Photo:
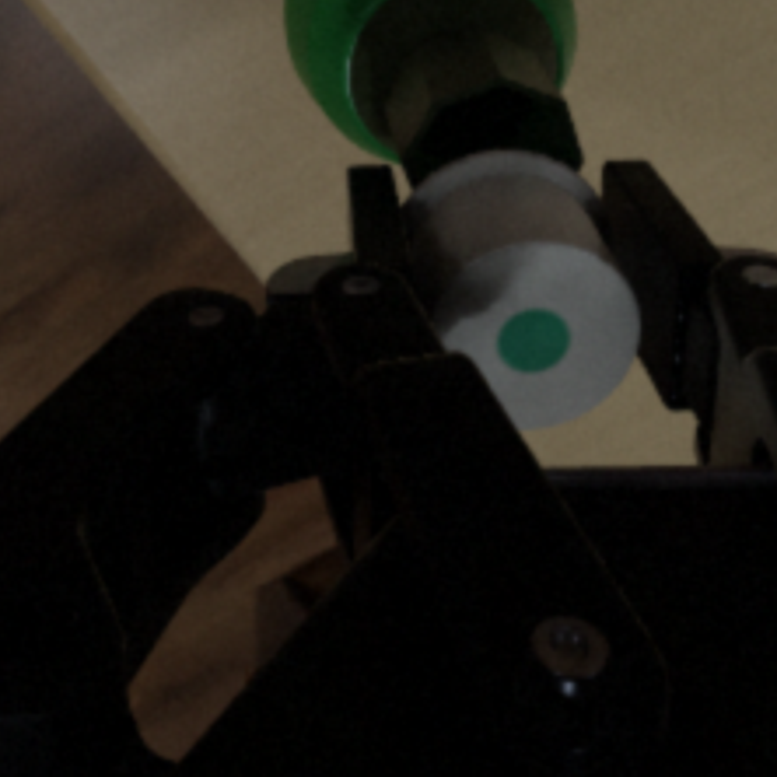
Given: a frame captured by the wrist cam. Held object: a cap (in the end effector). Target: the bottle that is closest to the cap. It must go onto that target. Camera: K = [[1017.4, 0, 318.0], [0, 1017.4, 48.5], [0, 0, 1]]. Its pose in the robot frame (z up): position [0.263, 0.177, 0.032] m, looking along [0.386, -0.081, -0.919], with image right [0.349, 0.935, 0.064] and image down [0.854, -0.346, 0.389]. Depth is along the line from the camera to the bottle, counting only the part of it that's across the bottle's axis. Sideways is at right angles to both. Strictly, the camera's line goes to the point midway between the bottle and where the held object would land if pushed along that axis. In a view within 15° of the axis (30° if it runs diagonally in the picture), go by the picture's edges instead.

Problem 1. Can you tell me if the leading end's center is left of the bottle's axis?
yes

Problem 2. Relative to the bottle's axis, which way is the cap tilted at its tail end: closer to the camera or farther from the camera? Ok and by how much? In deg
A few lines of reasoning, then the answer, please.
Leading end at (497, 253)
20 mm back along its center line: (528, 326)
If it were straight, that would be at (530, 335)
The difference has a component of 8.8 px closer to the camera
At about 5.73 px/mm, that's 8.8 / 5.73 = 1.5 mm
Its tail end leans asin(1.5 / 20) = 4° that way, so its leading end points farther from the camera
So: 4 deg closer

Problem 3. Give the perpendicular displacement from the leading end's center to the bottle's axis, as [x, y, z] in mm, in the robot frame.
[-12.5, 4.3, 0.0]

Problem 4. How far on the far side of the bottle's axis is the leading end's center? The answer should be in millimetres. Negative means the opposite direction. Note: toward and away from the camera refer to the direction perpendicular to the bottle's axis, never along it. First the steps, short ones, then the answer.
Leading end at (497, 253), bottle at (492, 161)
Gap along the axis ≈ 5.6 mm
Pushed straight on, it lands at (489, 233)
Its miss has a component of 65.2 px farther from the camera
Scale that way ≈ 5.3 px/mm
Offset = 65.2 / 5.3 = 12.3 mm
So: +12.3

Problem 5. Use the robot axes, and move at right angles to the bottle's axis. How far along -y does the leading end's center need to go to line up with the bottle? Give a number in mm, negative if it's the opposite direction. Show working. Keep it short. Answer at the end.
Move right ≈ 4.9 mm, along [-0.05, 1.00, 0.00]
Move farther from the camera ≈ -12.3 mm, along [1.00, 0.05, 0.00]
y: 4.9 × 1.0 + -12.3 × 0.05 = 4.3 mm
So: -4.3

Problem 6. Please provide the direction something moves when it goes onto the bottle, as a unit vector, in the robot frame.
[0.00, 0.00, -1.00]

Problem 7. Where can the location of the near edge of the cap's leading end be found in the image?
(456, 157)

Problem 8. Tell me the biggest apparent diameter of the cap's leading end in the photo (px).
230

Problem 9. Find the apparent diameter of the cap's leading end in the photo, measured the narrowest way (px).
200

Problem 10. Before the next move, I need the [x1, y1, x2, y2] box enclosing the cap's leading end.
[384, 147, 610, 351]

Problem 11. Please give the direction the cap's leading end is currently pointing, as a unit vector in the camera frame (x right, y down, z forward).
[-0.05, -0.32, 0.95]

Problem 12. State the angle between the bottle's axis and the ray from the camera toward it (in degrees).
32

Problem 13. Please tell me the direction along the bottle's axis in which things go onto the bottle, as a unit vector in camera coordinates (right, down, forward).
[-0.06, -0.39, 0.92]

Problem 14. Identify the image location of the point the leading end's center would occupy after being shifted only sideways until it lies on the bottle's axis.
(501, 179)
